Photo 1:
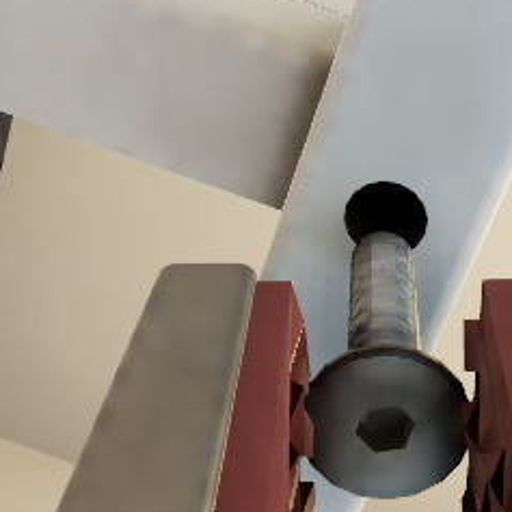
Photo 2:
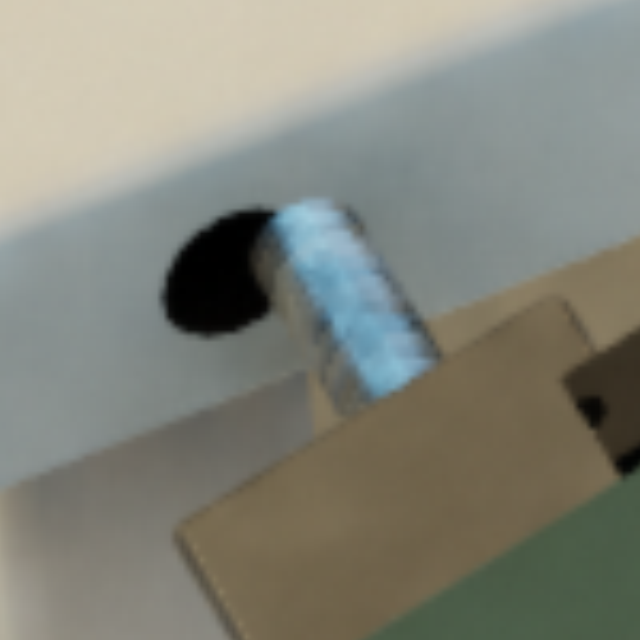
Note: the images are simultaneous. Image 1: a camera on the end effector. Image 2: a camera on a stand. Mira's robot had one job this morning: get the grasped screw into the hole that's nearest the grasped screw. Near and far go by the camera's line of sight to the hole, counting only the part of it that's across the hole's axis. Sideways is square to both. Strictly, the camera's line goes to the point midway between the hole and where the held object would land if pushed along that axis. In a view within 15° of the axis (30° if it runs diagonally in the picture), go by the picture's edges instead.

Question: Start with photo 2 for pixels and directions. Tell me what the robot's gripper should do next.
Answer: Tilt the grasped screw's tail end 4.6 degrees right and 7.7 degrees away from the camera, pivoting on its leading end. Shift the grasped screw 3.0 mm left. Then push it straight in.
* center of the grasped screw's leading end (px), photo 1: [382, 257]
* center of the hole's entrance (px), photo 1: [385, 219]
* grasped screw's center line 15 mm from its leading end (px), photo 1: [383, 345]
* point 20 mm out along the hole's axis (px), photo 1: [347, 360]
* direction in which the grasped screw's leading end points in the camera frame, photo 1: [0.02, -0.44, 0.90]
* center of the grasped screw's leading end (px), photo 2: [302, 240]
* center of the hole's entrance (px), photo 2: [233, 272]
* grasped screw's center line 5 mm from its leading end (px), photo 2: [345, 310]
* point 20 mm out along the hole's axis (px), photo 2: [469, 571]
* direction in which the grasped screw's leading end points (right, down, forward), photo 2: [-0.38, -0.56, 0.74]
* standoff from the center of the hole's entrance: 0.6 mm
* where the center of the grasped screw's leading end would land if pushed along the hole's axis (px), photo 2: [295, 231]
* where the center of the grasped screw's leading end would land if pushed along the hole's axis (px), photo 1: [383, 254]
